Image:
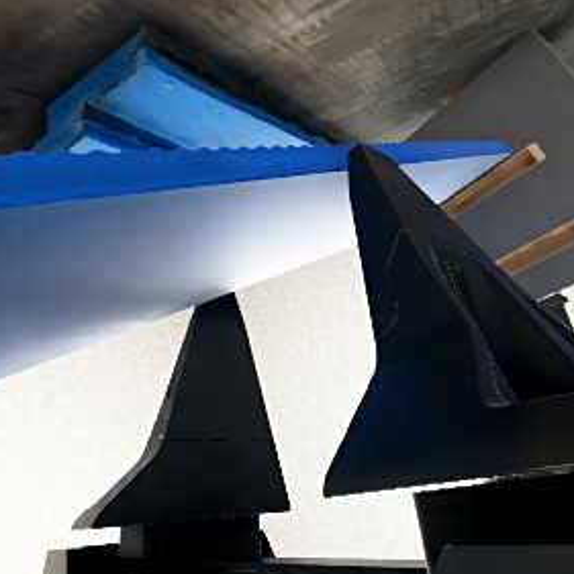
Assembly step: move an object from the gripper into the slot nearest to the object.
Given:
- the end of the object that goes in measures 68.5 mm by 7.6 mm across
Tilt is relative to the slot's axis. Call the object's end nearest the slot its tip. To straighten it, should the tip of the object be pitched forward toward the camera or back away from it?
The tip should be pitched forward toward the camera.

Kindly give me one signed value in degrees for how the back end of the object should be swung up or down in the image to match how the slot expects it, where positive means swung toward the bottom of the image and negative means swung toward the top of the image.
-8°

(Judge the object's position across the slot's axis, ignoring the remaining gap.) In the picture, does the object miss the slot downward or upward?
It misses upward in the picture.
